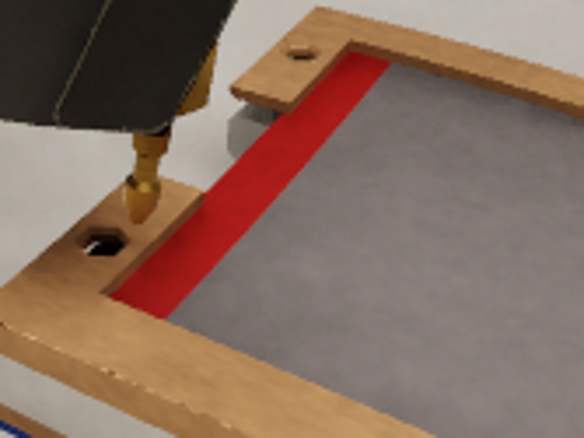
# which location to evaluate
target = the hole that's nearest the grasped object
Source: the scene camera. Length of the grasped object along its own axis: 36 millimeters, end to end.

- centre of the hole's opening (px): (103, 241)
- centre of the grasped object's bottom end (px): (136, 221)
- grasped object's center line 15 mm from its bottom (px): (150, 143)
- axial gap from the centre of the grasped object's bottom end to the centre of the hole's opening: 8.2 mm
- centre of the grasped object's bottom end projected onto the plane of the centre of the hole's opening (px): (136, 261)

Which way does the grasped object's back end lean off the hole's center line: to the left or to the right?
right

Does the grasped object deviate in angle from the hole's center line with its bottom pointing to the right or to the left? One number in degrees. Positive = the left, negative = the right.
9.3

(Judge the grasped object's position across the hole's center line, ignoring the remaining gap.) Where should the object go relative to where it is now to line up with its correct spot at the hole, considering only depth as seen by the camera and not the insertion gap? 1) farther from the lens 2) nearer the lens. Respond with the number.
1

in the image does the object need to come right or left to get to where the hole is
left

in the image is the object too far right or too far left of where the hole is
too far right

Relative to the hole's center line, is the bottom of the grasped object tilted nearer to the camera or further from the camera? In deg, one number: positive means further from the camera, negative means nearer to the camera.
0.4
